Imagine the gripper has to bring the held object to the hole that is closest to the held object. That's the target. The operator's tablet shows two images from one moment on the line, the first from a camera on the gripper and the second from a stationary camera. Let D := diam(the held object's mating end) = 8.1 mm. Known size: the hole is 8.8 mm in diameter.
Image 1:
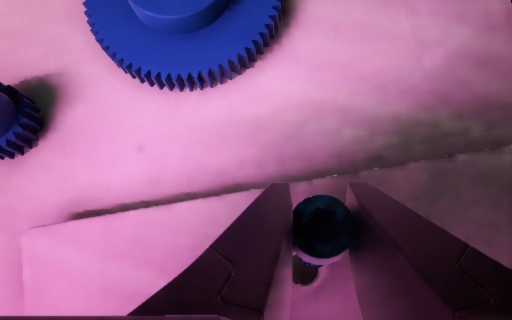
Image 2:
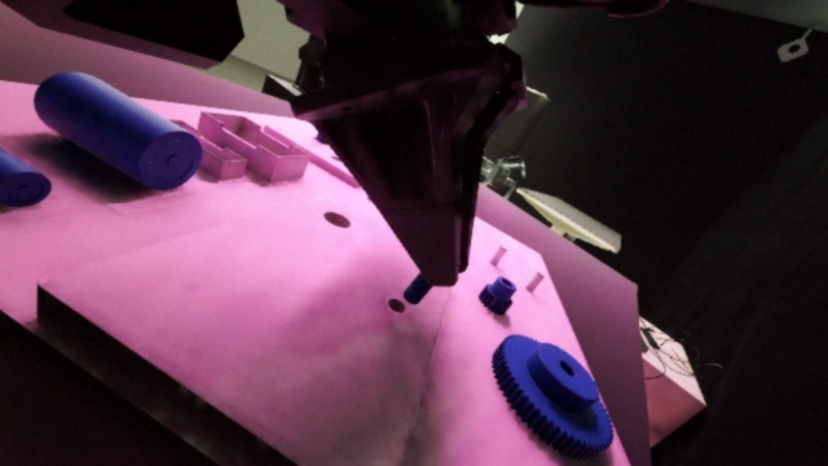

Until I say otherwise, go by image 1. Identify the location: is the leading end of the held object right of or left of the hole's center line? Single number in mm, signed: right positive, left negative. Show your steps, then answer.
Leading end at (314, 251), hole at (303, 267)
Gap along the axis ≈ 9.3 mm
Pushed straight in, it lands at (312, 252)
Its miss has a component of 9.7 px right
Scale that way ≈ 3.87 px/mm
Offset = 9.7 / 3.87 = 2.5 mm
Final answer: 2.5

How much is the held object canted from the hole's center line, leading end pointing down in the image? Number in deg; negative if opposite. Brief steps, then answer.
Leading end at (314, 251)
20 mm back along its center line: (319, 234)
If it were straight, that would be at (317, 247)
The difference has a component of 12.8 px up in the image
At about 4.9 px/mm, that's 12.8 / 4.9 = 2.6 mm
Its rear end leans asin(2.6 / 20) = 7° that way, so its leading end points down in the image
Final answer: 7

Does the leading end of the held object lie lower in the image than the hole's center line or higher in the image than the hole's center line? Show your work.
Leading end at (314, 251), hole at (303, 267)
Gap along the axis ≈ 9.3 mm
Pushed straight in, it lands at (312, 252)
Its miss has a component of 15.1 px up in the image
Scale that way ≈ 3.92 px/mm
Offset = 15.1 / 3.92 = 3.9 mm
Final answer: Higher

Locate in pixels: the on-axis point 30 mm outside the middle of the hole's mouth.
(305, 266)

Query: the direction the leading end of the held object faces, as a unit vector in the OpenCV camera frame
[0.05, 0.34, 0.94]

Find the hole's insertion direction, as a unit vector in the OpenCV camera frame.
[0.07, 0.21, 0.97]

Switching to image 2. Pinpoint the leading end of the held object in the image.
(410, 298)

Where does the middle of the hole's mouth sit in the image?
(397, 305)

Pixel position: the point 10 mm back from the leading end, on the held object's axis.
(423, 283)

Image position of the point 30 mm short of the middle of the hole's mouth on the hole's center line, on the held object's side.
(427, 254)

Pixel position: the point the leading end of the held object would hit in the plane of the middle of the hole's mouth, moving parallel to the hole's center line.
(401, 313)

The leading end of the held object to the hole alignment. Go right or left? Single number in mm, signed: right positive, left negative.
-3.4

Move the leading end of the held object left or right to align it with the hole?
Left

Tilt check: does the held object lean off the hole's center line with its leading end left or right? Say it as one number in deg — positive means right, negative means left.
-7
